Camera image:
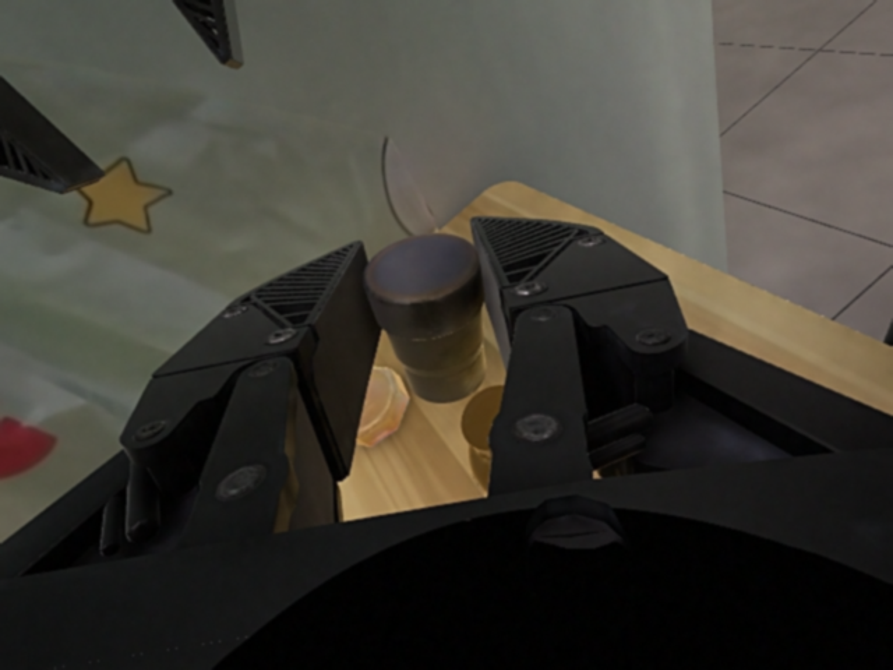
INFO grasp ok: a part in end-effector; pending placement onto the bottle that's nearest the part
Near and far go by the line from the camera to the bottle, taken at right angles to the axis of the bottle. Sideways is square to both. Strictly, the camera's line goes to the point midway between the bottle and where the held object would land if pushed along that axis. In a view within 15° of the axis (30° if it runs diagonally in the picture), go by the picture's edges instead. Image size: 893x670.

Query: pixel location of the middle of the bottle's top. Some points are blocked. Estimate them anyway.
[492, 416]
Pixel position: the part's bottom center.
[447, 373]
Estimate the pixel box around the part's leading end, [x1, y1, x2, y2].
[408, 345, 486, 404]
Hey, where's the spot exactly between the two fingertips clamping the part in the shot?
[425, 271]
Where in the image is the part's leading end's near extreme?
[468, 397]
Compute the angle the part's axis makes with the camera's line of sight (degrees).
43.4 deg
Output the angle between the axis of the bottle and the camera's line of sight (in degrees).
34.4 deg
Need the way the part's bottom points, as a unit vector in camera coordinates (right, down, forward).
[0.18, 0.72, 0.67]
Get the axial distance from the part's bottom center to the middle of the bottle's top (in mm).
21 mm
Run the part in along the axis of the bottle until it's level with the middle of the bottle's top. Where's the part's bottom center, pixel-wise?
[472, 401]
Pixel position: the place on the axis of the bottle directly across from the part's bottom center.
[467, 388]
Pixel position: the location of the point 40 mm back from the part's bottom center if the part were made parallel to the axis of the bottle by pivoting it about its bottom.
[381, 301]
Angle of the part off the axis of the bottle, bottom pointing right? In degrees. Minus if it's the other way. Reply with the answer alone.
-18.7
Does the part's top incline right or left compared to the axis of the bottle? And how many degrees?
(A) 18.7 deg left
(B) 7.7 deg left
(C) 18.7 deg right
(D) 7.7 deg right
C
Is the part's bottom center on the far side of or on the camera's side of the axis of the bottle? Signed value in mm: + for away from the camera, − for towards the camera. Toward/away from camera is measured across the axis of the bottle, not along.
11
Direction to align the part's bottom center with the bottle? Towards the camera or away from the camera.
Towards
